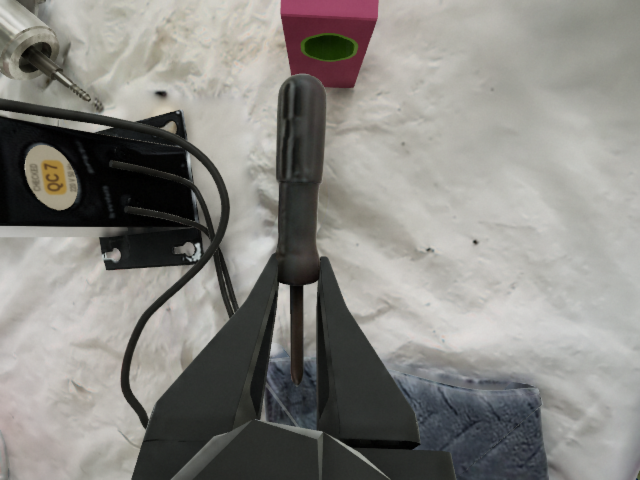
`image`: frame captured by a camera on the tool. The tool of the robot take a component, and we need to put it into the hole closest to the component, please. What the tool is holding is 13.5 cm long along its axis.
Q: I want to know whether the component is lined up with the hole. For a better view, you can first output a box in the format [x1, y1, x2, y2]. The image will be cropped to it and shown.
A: [90, 20, 460, 390]
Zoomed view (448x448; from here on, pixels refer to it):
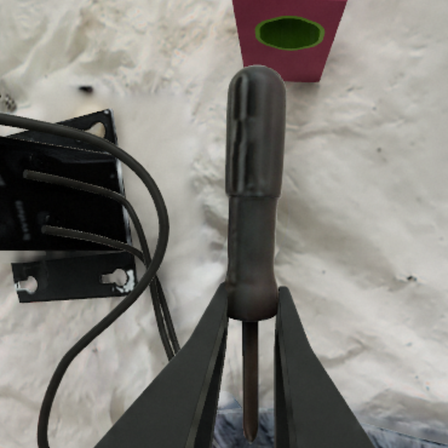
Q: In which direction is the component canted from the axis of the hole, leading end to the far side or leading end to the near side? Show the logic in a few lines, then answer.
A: If it were straight, the component would be seen about 70° from end-on
It's seen about 71° from end-on
Its tail end leans 71 - 70 = 1° to the far side, so its leading end points to the near side
=> Near side
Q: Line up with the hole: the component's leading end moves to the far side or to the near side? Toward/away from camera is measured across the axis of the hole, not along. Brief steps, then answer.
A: Leading end at (258, 69), hole at (289, 34)
Gap along the axis ≈ 17.2 mm
Pushed straight in, it lands at (259, 14)
Its miss has a component of 18.8 px to the near side
Scale that way ≈ 1.47 px/mm
Offset = 18.8 / 1.47 = 12.8 mm
=> Far side
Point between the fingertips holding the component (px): (254, 293)
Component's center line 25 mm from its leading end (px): (256, 146)
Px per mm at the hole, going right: 2.8
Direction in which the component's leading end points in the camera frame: [0.04, -0.99, -0.14]
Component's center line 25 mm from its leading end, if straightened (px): (256, 146)
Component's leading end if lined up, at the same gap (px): (287, 84)
